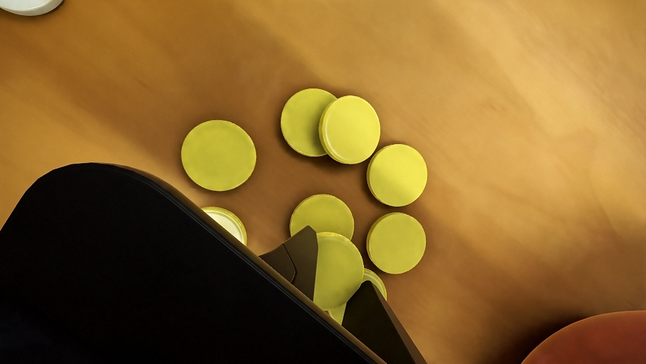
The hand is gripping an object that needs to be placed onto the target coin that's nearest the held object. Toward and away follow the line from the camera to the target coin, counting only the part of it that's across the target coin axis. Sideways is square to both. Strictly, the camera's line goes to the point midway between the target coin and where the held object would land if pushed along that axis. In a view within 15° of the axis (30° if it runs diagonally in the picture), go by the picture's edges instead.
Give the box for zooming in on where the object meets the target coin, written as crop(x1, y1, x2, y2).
crop(240, 160, 430, 350)
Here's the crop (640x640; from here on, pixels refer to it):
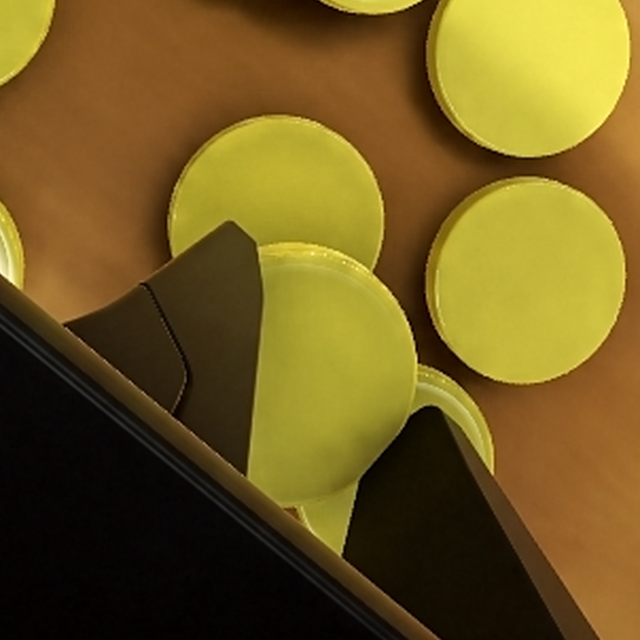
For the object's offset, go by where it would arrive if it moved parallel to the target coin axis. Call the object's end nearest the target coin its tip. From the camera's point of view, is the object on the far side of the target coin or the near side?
The far side
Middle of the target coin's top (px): (280, 227)
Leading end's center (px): (285, 367)
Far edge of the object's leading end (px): (345, 470)
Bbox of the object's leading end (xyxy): [157, 241, 408, 491]
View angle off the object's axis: 24.1°
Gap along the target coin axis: 16.5 mm
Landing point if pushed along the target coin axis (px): (262, 317)
